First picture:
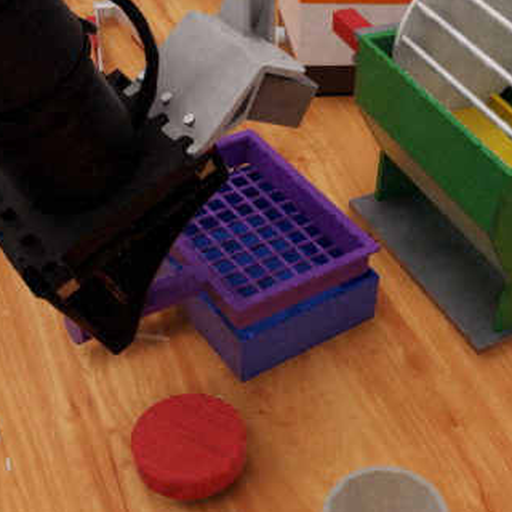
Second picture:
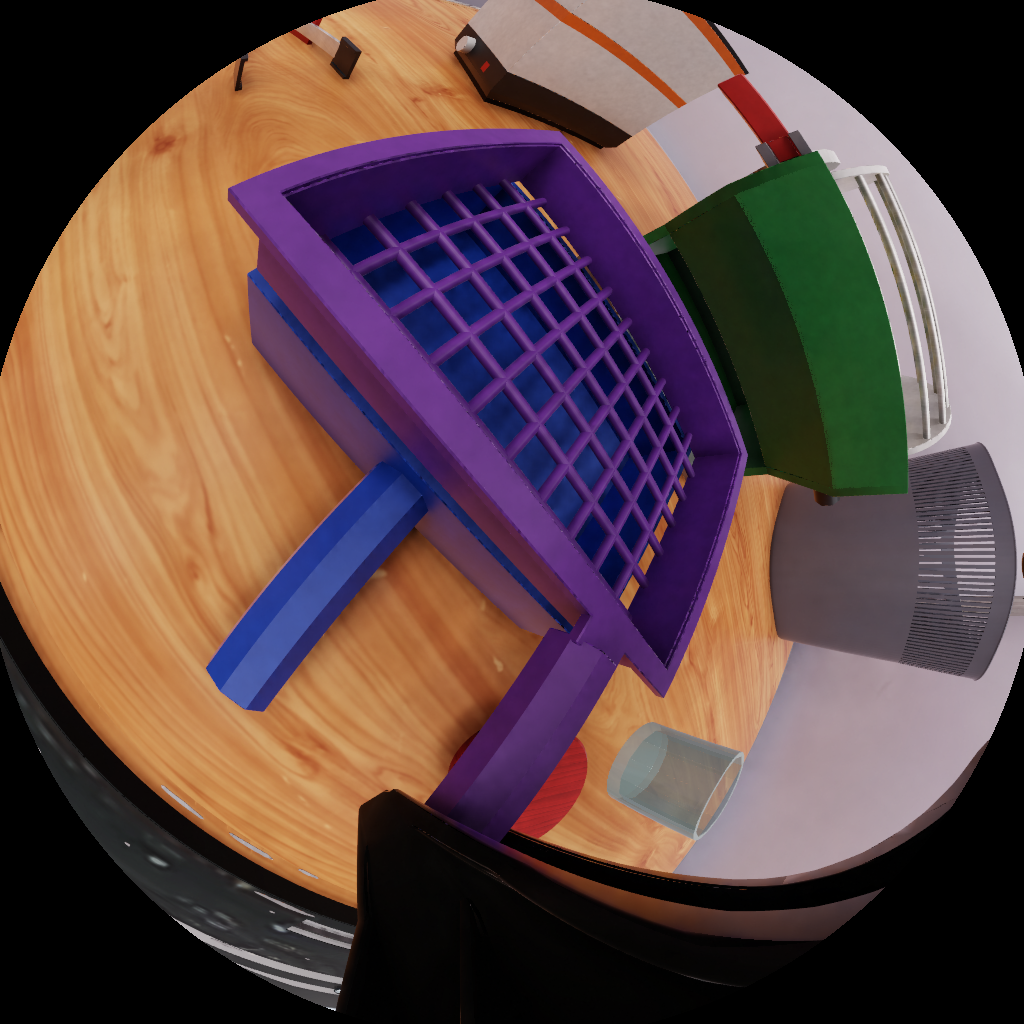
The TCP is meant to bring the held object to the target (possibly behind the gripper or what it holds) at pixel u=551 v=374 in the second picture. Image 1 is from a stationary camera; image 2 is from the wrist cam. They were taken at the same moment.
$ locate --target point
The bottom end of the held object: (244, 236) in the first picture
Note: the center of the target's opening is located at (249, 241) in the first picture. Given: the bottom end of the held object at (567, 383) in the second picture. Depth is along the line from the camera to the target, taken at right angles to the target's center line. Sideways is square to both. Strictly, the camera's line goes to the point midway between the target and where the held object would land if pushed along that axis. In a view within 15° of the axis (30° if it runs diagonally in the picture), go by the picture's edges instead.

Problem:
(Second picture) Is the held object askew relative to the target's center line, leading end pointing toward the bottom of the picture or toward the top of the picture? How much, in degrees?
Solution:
Up, 1°

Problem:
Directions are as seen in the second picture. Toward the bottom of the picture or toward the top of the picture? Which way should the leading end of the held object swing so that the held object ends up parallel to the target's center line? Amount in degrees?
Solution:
Down, 1°

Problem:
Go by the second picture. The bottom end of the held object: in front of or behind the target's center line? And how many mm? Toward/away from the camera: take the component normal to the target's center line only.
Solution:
In front, 4.9 mm

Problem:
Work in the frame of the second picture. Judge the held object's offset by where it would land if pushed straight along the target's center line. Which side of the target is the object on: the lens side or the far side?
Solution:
the lens side

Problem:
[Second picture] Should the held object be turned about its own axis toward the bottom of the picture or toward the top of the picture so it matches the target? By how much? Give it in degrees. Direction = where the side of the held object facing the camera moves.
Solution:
0°

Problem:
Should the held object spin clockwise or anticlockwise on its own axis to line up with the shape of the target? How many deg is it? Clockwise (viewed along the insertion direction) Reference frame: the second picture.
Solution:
0°

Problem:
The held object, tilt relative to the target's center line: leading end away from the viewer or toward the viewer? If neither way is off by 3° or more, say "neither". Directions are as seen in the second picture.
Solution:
neither
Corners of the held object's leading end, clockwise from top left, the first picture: (123, 202), (248, 160), (367, 272), (238, 330)
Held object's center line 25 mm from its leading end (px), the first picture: (244, 205)
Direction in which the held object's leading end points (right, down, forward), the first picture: [-0.15, 0.65, 0.75]
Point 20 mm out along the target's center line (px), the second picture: (600, 352)
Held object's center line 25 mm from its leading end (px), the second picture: (643, 356)
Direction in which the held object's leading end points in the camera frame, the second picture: [-0.59, 0.02, 0.80]
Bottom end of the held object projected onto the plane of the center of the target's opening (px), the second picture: (546, 392)
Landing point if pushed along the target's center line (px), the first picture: (244, 247)
